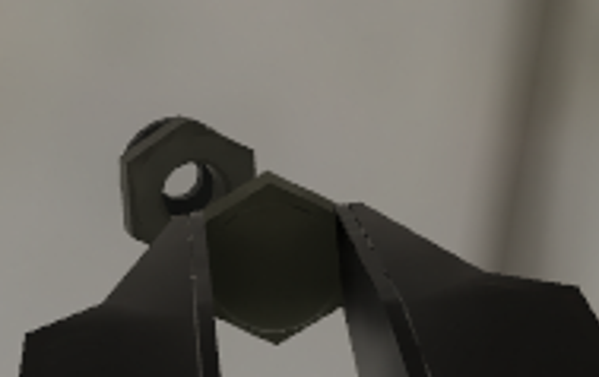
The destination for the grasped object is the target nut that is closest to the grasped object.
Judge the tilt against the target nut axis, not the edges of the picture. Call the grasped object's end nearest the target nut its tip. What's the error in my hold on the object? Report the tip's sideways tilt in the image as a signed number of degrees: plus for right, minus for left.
10°
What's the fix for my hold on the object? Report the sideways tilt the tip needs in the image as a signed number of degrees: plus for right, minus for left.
-10°
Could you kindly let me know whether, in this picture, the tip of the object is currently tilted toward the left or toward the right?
The tip is tilted toward the right.
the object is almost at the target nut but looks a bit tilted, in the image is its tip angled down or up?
its tip is angled up.
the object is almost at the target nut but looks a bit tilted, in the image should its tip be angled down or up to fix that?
its tip should be angled down.
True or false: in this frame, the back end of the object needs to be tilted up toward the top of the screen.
True
